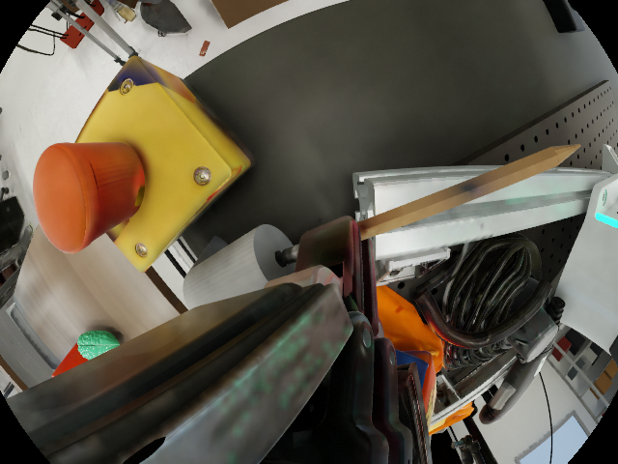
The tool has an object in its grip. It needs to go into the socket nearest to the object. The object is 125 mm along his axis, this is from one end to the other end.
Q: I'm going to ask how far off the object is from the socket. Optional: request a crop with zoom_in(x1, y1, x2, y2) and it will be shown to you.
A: zoom_in(240, 210, 340, 310)
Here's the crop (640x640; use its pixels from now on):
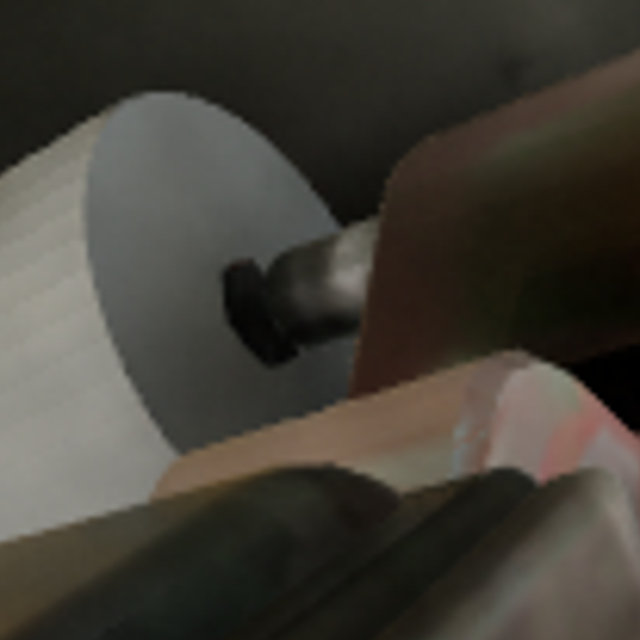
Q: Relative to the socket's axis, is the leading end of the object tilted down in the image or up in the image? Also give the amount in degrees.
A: Up, 6.1°
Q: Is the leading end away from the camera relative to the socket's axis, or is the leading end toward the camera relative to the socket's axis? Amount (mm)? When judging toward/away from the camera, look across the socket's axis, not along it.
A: Away, 2 mm
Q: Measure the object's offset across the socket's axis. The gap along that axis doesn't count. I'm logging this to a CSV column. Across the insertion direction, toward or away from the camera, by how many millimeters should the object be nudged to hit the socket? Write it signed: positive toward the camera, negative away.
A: 2
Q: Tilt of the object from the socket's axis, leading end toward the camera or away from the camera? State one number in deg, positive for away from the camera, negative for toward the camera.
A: 6.9
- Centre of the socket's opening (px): (259, 313)
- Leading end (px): (292, 302)
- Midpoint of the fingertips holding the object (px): (626, 170)
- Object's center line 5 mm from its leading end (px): (353, 282)
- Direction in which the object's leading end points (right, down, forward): [-0.81, 0.32, 0.48]
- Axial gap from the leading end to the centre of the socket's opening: 1 mm
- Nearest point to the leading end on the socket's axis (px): (277, 304)
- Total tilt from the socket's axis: 9.2°
